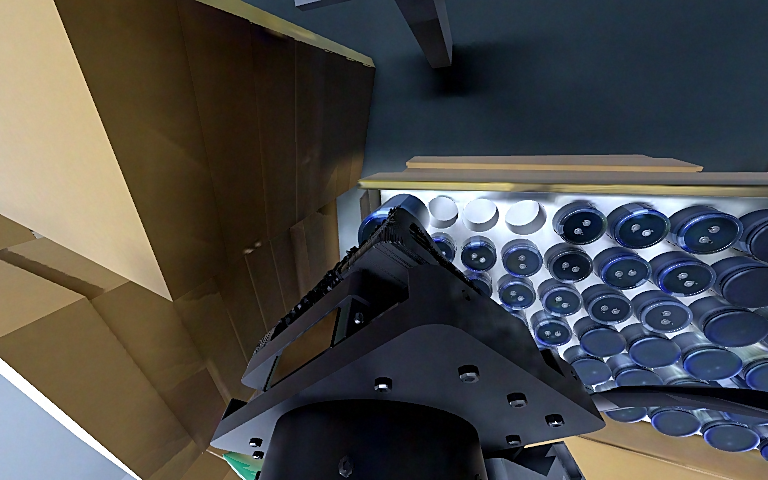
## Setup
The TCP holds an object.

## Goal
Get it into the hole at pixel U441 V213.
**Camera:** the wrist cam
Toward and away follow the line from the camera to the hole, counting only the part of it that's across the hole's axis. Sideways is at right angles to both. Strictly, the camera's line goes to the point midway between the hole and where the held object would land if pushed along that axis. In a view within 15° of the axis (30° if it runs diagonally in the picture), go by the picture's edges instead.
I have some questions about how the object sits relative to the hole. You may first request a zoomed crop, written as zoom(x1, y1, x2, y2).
zoom(320, 120, 470, 270)
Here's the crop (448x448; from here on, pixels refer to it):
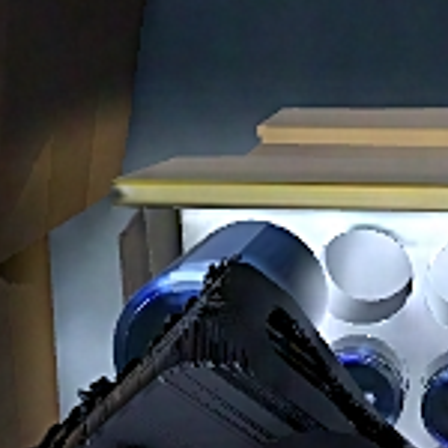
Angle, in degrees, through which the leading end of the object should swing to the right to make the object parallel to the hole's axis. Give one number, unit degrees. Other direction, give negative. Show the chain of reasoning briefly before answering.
Leading end at x=254, y=291
10 mm back along its center line: x=245, y=303
If it were straight, that would be at x=245, y=303
The difference has a component of 0.2 px to the right
At about 4.02 px/mm, that's 0.2 / 4.02 = 0.0 mm
Its back end leans asin(0.0 / 10) = 0° that way
Answer: 0
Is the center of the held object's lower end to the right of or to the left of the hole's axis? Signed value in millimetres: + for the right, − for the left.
-27.4
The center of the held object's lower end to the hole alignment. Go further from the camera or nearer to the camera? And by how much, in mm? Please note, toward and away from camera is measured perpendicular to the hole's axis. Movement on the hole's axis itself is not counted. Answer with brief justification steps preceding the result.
Leading end at x=254, y=291, hole at x=361, y=278
Gap along the axis ≈ 108.7 mm
Pushed straight in, it lands at x=319, y=210
Its miss has a component of 41.0 px nearer to the camera
Scale that way ≈ 2.51 px/mm
Offset = 41.0 / 2.51 = 16.3 mm
Answer: further, 16.3 mm
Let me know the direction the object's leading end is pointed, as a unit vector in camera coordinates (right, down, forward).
[0.30, -0.37, 0.88]
